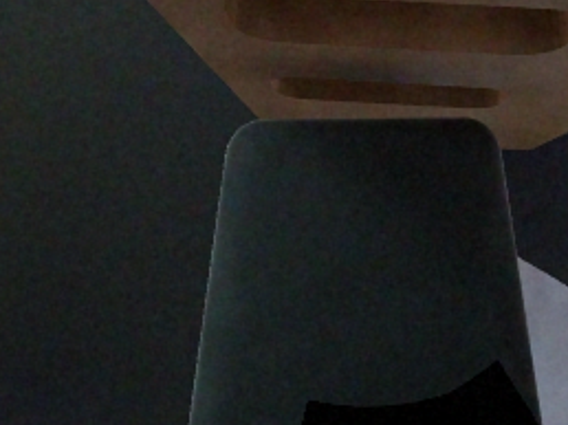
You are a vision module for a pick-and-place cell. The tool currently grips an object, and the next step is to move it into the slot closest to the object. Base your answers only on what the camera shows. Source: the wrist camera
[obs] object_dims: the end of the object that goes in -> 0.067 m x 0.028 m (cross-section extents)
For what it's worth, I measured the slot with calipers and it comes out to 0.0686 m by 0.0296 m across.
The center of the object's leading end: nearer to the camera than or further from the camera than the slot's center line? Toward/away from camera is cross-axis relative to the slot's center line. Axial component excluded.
nearer
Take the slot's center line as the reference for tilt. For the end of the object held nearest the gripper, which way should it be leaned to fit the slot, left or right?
left
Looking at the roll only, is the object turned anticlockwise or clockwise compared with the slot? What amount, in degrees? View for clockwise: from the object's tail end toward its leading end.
anticlockwise, 1°
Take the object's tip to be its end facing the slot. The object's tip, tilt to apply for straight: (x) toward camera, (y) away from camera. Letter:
x
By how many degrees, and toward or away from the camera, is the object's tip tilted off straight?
16 degrees, away from the camera.
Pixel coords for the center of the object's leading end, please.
(363, 130)
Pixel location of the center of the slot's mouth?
(388, 94)
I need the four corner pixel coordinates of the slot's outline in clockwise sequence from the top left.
(266, 75), (516, 89), (493, 109), (280, 98)
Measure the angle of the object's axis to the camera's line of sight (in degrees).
65°
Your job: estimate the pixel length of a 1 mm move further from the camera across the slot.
0.7
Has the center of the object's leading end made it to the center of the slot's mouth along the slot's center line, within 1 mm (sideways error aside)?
no
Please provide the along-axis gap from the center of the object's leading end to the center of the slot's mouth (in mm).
13.8 mm
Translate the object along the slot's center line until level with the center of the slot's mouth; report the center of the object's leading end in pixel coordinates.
(366, 78)
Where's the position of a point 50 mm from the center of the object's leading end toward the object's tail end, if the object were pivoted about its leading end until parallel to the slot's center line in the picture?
(351, 347)
